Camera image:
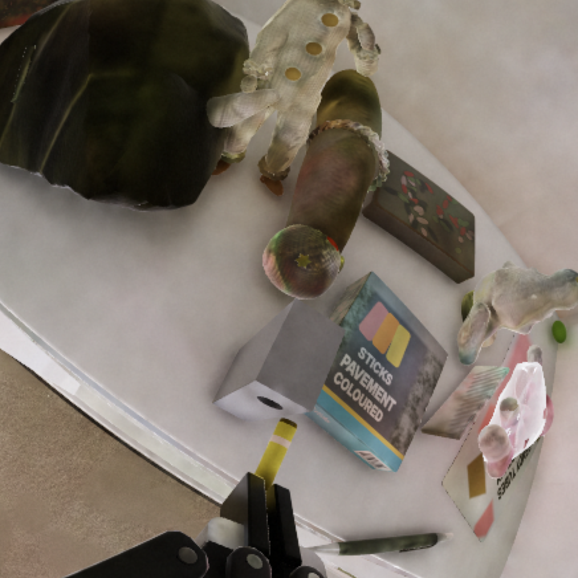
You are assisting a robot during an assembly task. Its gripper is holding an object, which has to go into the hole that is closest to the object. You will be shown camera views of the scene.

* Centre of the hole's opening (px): [269, 403]
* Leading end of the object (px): [289, 421]
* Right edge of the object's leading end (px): [297, 425]
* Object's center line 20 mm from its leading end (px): [268, 467]
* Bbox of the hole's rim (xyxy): [257, 396, 283, 409]
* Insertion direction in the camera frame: [0.40, -0.86, 0.32]
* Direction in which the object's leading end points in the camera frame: [0.40, -0.86, 0.31]
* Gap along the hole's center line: 2.9 mm
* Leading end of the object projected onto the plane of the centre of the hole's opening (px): [292, 415]
